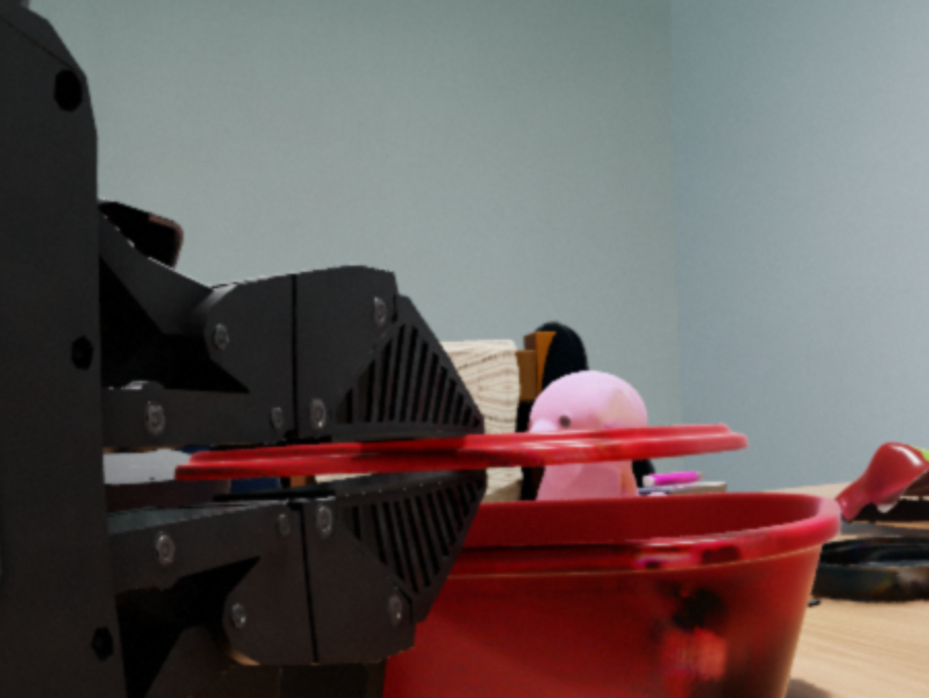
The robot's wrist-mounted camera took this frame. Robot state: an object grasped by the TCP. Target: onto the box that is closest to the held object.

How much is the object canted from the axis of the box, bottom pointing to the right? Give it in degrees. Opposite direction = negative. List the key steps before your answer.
Bottom at (452, 461)
10 mm back along its center line: (451, 424)
If it were straight, that would be at (450, 424)
The difference has a component of 0.5 px to the right
At about 3.63 px/mm, that's 0.5 / 3.63 = 0.1 mm
Its back end leans asin(0.1 / 10) = 1° that way, so its bottom points to the left
Final answer: -1
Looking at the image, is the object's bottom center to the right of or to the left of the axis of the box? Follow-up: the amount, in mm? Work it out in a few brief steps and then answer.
Bottom at (452, 461), box at (540, 517)
Gap along the axis ≈ 16.7 mm
Pushed straight on, it lands at (457, 523)
Its miss has a component of 83.5 px to the left
Scale that way ≈ 3.62 px/mm
Offset = 83.5 / 3.62 = 23.1 mm
Final answer: Left, 23.1 mm
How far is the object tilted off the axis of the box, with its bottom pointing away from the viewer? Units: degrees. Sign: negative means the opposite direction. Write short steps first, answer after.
If it were straight, the object would be seen about 88° from end-on
It's seen about 89° from end-on
Its back end leans 89 - 88 = 1° away from the viewer, so its bottom points toward the viewer
Final answer: -1
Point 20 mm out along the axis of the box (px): (535, 444)
